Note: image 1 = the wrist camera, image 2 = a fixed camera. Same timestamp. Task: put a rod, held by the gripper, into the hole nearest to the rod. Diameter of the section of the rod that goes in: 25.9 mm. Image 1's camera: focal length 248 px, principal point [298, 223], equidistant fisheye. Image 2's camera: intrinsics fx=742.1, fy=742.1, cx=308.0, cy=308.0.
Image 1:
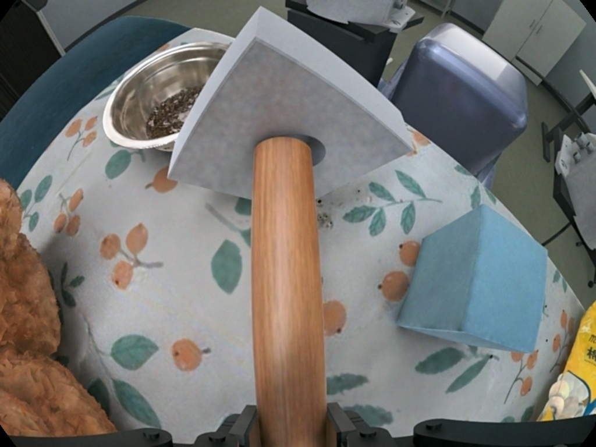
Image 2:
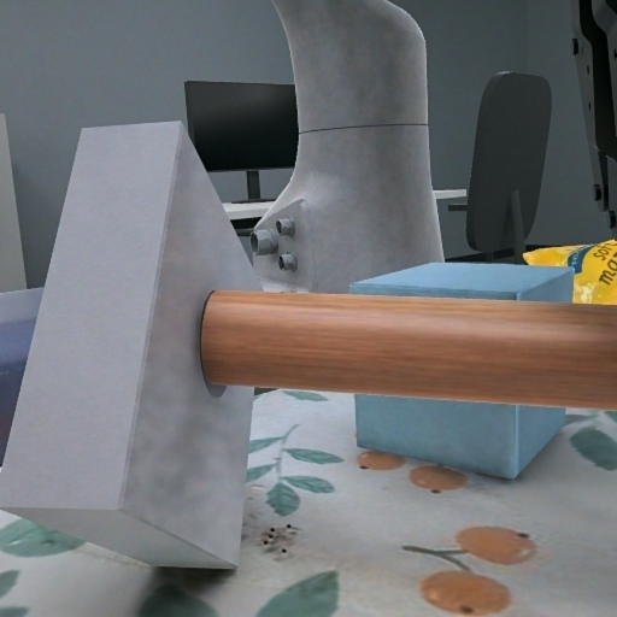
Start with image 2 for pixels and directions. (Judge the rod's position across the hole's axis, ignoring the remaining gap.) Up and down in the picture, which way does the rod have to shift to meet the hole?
Down
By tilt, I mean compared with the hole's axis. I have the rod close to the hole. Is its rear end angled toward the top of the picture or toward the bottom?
Bottom
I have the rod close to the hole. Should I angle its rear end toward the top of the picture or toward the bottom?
Top
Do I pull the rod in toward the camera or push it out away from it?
Push it out away from the camera, 5 mm.
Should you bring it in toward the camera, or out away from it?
Out away from it
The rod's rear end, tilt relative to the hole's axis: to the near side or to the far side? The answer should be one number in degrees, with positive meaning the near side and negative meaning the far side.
0
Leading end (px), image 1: [282, 152]
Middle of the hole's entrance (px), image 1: [293, 154]
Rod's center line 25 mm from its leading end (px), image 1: [283, 204]
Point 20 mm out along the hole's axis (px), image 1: [295, 192]
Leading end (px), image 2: [214, 336]
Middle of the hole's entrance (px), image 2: [217, 343]
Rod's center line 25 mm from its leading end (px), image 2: [305, 342]
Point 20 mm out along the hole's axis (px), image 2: [287, 342]
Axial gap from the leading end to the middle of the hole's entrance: 1 mm
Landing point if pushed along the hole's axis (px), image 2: [211, 337]
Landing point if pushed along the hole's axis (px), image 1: [282, 150]
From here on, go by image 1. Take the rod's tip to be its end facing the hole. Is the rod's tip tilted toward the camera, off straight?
Yes.
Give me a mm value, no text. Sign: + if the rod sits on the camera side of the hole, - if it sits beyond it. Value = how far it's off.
3
